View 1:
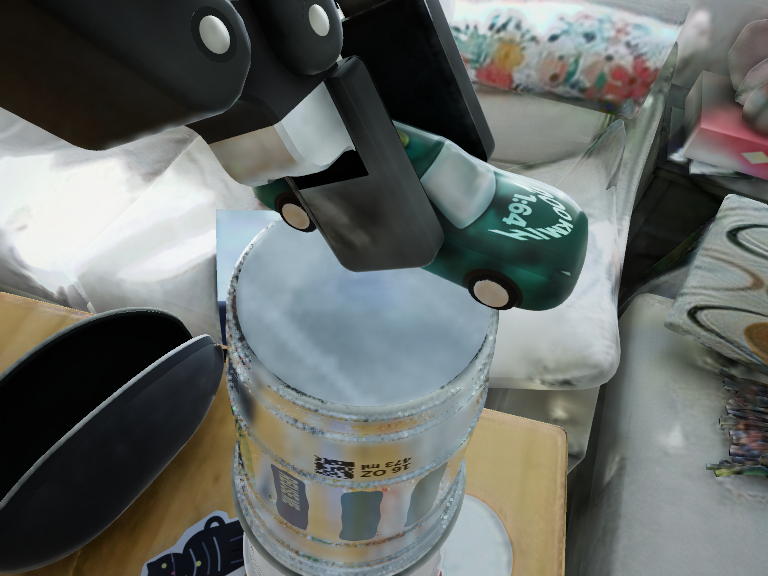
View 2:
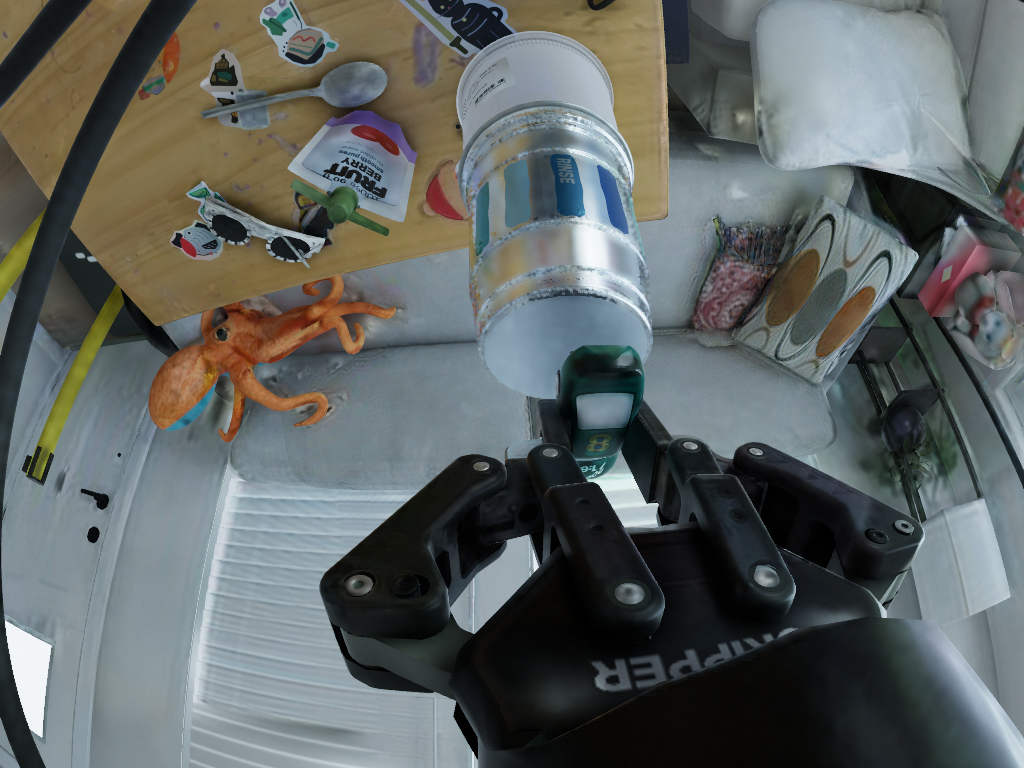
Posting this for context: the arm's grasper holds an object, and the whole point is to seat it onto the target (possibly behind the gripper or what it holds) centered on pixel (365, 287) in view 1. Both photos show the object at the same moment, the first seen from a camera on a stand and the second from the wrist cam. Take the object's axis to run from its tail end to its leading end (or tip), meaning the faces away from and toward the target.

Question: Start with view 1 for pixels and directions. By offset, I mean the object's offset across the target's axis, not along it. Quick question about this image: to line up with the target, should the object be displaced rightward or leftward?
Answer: It should be displaced leftward.

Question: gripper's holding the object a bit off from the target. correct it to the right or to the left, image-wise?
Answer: to the left

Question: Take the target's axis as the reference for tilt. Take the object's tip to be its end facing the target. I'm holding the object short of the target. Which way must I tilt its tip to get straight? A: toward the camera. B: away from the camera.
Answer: B

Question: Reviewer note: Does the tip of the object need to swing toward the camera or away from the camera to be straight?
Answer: The tip needs to swing 2° away from the camera.

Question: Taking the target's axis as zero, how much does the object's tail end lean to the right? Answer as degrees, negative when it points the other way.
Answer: -1

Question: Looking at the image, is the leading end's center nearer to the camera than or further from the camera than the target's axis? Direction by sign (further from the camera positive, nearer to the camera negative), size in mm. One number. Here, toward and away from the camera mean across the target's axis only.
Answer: 4

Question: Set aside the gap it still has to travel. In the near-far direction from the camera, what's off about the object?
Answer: It's too far from the camera.
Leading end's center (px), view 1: [410, 224]
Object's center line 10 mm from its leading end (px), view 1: [415, 189]
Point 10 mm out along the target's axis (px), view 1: [367, 261]
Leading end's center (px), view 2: [587, 407]
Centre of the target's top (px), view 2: [567, 353]
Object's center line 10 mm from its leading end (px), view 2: [591, 431]
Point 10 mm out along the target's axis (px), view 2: [569, 375]
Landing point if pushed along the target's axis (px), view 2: [582, 365]
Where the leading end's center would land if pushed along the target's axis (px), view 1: [401, 279]

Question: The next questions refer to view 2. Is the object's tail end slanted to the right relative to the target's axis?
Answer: Yes

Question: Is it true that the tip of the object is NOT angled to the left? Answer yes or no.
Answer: no
